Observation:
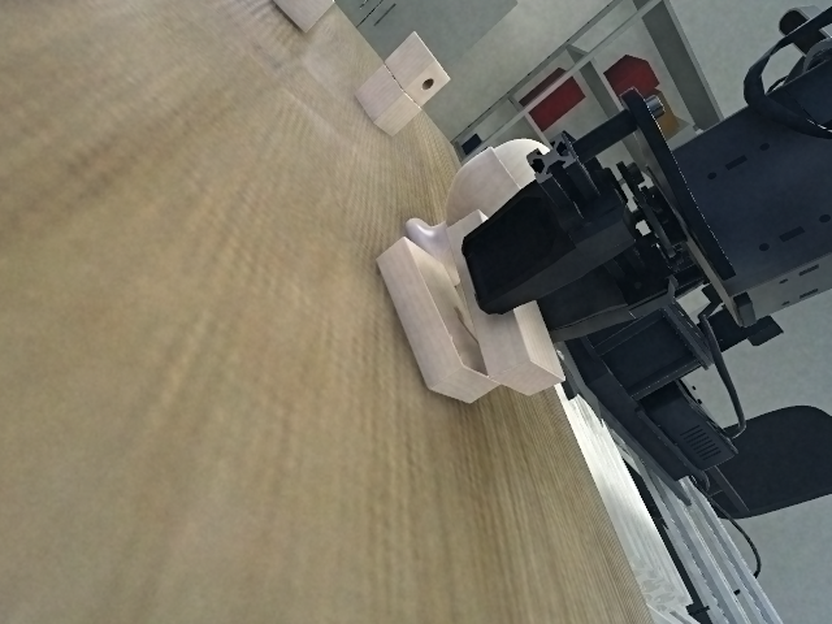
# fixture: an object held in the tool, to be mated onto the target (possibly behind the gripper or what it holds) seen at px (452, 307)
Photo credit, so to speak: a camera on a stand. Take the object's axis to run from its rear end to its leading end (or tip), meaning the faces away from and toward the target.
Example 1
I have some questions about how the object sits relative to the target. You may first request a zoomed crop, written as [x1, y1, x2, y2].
[320, 120, 710, 510]
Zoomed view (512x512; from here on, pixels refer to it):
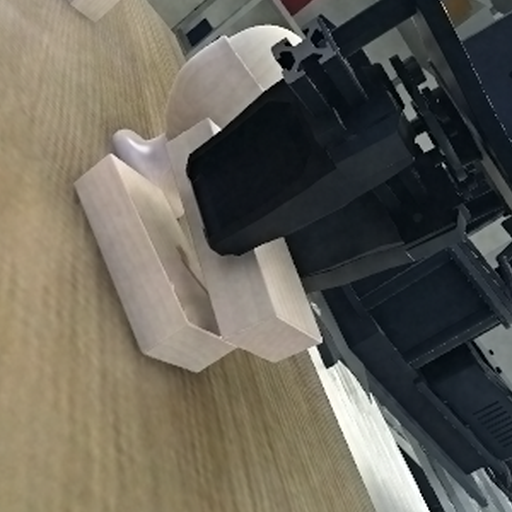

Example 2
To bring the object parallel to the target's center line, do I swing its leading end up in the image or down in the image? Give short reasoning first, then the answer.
Leading end at (217, 251)
10 mm back along its center line: (249, 234)
If it were straight, that would be at (247, 230)
The difference has a component of 4.7 px down in the image
At about 3.79 px/mm, that's 4.7 / 3.79 = 1.2 mm
Its rear end leans asin(1.2 / 10) = 7° that way, so its leading end points up in the image
So: Down

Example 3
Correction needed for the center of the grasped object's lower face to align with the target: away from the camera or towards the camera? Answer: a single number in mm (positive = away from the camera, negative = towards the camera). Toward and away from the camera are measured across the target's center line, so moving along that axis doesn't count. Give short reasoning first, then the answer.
Leading end at (217, 251), target at (173, 246)
Gap along the axis ≈ 10.5 mm
Pushed straight on, it lands at (186, 272)
Its miss has a component of 5.4 px towards the camera
Scale that way ≈ 0.99 px/mm
Offset = 5.4 / 0.99 = 5.5 mm
So: +5.5

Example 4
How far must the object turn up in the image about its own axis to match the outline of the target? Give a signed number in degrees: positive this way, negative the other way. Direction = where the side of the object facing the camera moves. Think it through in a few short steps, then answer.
Across its leading end, its midline runs from (189, 165) to (249, 353)
Matched to the target, that would run from (189, 164) to (249, 353)
So it's rolled about 1° up in the image
So: -1

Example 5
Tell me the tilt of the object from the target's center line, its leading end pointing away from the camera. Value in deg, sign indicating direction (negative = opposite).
+6

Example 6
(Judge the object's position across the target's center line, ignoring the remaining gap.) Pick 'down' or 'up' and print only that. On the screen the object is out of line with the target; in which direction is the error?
down

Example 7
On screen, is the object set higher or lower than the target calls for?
lower
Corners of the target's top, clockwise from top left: (109, 150), (162, 189), (242, 347), (189, 323)
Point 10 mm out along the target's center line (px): (201, 225)
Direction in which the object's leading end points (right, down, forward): [-0.79, 0.44, 0.43]
